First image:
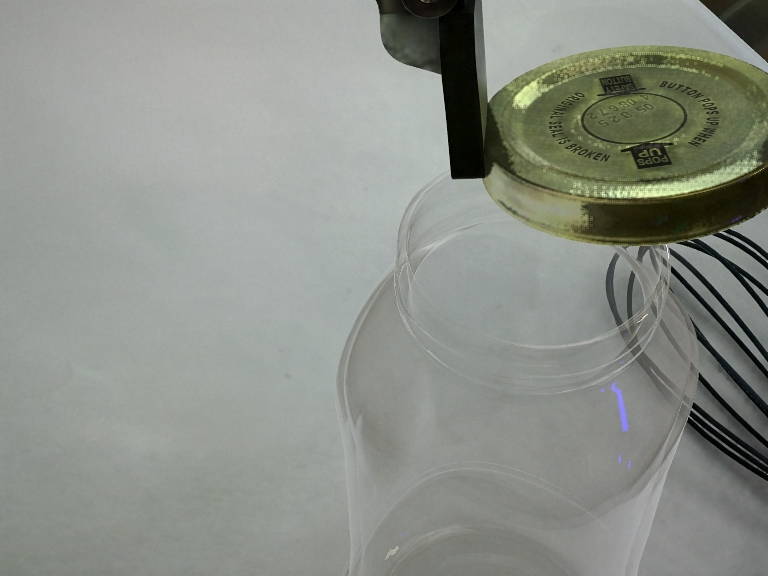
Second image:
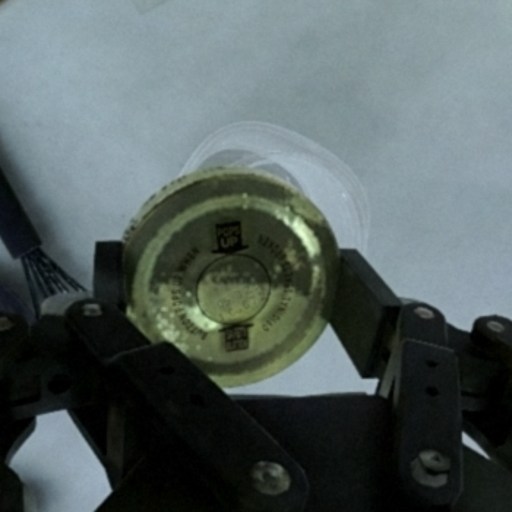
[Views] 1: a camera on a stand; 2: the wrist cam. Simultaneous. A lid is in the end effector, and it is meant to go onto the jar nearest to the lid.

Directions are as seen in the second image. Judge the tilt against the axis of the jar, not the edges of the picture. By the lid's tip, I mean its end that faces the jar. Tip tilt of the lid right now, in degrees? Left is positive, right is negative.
+8°

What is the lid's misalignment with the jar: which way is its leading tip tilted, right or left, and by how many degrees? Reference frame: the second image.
Left, 8 degrees

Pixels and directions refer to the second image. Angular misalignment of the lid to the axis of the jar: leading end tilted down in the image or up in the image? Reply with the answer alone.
Up

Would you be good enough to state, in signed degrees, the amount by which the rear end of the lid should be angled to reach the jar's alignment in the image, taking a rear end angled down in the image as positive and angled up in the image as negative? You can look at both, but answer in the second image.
-13°

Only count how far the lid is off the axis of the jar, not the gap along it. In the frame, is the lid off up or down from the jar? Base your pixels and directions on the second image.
down
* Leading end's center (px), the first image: (636, 160)
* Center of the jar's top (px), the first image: (533, 242)
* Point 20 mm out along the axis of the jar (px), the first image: (542, 177)
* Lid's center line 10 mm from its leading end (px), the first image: (635, 118)
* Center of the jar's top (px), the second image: (282, 244)
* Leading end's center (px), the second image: (225, 275)
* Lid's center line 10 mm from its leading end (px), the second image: (232, 289)
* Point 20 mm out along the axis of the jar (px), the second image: (294, 252)
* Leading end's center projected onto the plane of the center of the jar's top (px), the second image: (221, 266)
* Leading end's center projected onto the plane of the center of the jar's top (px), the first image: (624, 222)

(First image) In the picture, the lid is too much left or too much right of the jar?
Too much right

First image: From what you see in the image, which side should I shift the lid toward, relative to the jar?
The left
